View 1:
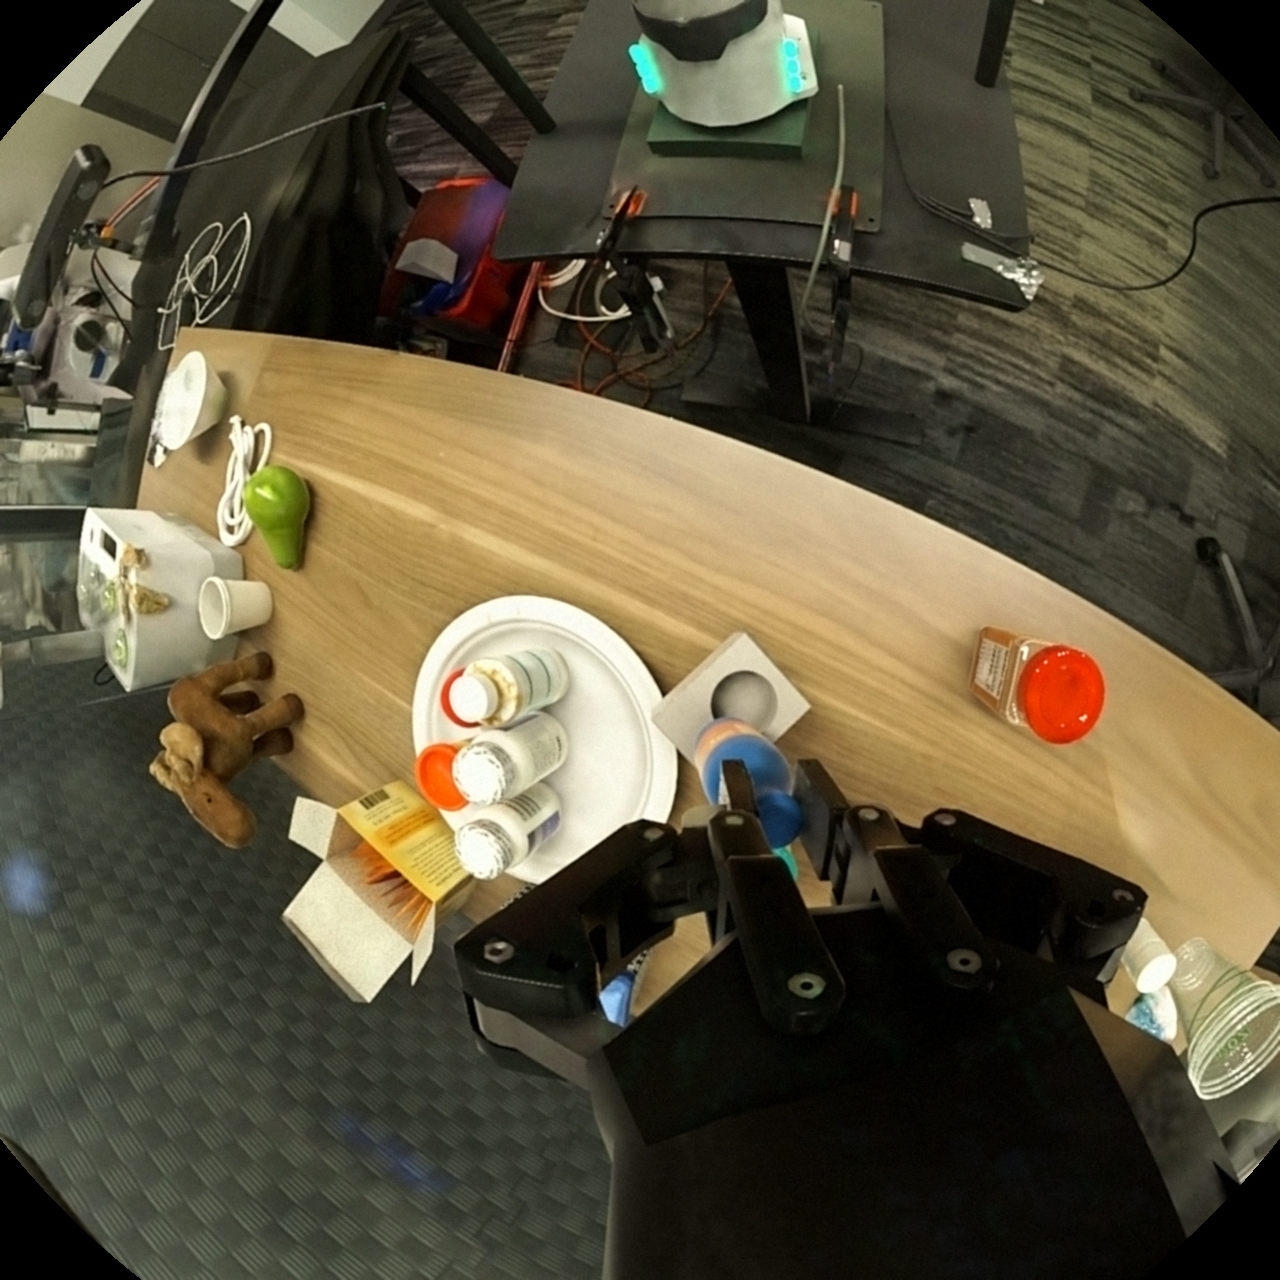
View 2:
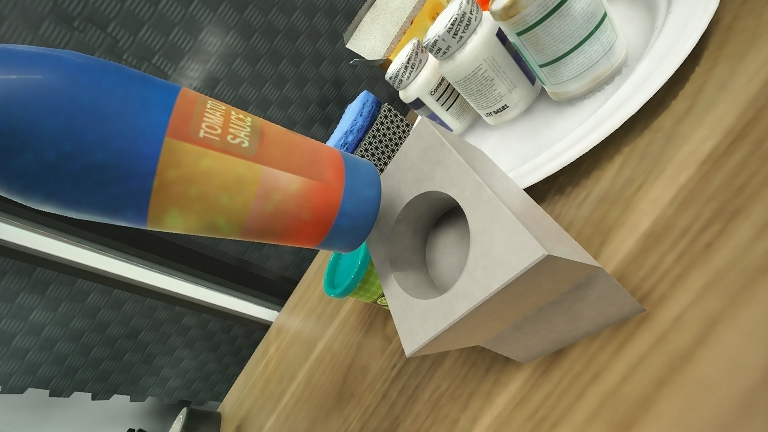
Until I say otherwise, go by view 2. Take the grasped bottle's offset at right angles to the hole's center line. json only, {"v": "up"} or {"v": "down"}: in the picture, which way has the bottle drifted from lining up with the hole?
{"v": "up"}
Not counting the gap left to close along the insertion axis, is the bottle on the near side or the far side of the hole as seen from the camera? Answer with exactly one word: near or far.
far
